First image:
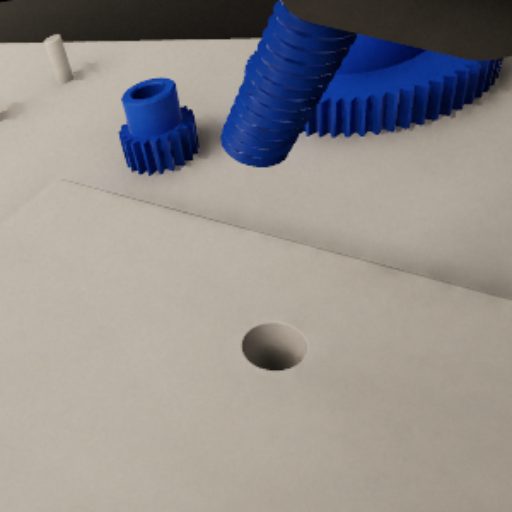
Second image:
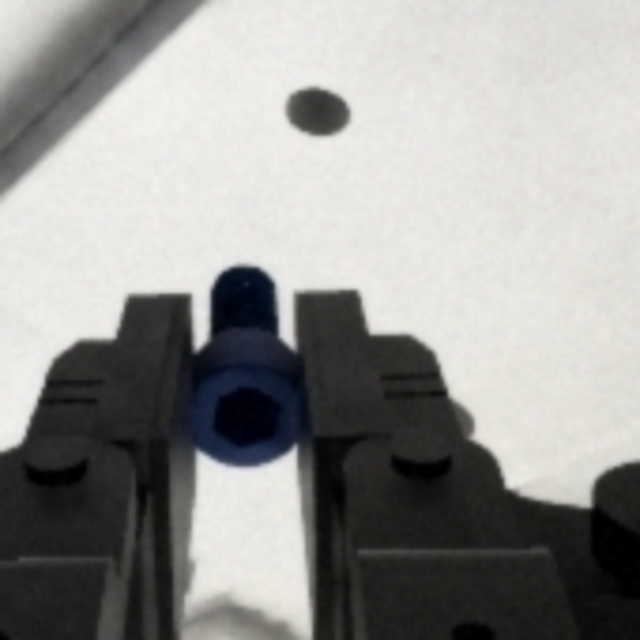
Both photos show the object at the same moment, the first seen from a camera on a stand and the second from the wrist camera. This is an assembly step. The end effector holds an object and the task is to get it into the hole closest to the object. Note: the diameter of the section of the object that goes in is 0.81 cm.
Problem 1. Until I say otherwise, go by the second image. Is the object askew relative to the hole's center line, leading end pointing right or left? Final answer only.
Left
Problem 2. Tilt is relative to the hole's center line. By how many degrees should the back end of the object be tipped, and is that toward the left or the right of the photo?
7°, toward the left.
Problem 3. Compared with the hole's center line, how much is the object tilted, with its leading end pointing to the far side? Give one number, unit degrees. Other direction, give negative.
26
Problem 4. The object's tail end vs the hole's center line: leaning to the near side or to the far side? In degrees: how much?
Near side, 26°
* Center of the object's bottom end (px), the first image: (253, 144)
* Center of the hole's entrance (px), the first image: (273, 345)
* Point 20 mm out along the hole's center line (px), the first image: (265, 248)
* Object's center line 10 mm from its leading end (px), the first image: (292, 67)
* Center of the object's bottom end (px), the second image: (243, 293)
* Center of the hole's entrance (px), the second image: (316, 112)
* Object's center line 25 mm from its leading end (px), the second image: (245, 401)
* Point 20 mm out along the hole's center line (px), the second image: (294, 220)
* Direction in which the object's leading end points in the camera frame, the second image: [-0.02, -0.32, 0.95]
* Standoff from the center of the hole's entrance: 32.8 mm
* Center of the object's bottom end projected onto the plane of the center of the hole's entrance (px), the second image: (285, 108)
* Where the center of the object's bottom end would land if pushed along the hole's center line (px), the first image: (269, 323)
